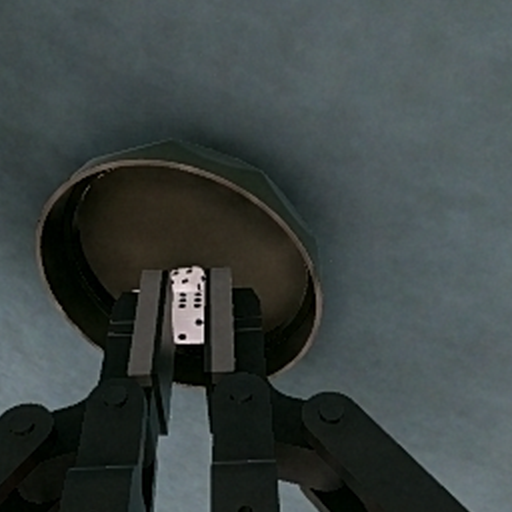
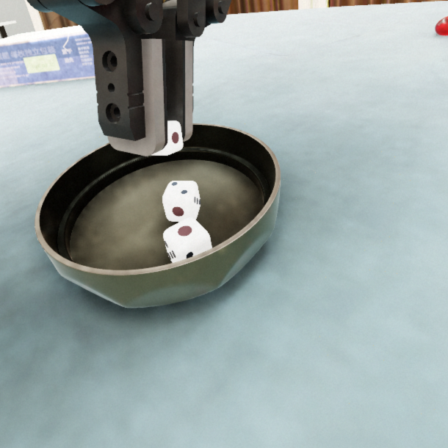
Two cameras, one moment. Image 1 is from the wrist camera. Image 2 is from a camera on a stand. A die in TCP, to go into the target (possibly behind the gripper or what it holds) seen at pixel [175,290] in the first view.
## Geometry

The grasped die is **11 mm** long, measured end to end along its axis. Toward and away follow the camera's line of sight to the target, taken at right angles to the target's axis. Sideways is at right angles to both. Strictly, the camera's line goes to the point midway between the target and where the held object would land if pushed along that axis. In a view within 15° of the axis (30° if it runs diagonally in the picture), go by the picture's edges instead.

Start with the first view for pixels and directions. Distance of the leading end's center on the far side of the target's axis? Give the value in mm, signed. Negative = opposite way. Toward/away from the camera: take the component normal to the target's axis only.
-2.5

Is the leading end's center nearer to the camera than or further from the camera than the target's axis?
Nearer

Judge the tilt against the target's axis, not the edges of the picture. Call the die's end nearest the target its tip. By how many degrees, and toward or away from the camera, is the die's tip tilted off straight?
13 degrees, away from the camera.
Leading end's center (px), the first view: (192, 305)
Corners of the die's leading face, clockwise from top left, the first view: (171, 289), (211, 288), (212, 320), (173, 321)
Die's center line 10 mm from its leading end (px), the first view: (190, 327)
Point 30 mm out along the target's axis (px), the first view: (138, 367)
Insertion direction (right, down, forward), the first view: [0.22, -0.65, 0.73]
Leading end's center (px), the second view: (165, 152)
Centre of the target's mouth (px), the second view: (157, 174)
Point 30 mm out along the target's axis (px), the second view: (137, 94)
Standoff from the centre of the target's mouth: 5.1 mm
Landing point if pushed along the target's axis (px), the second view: (167, 164)
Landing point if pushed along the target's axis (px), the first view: (197, 293)
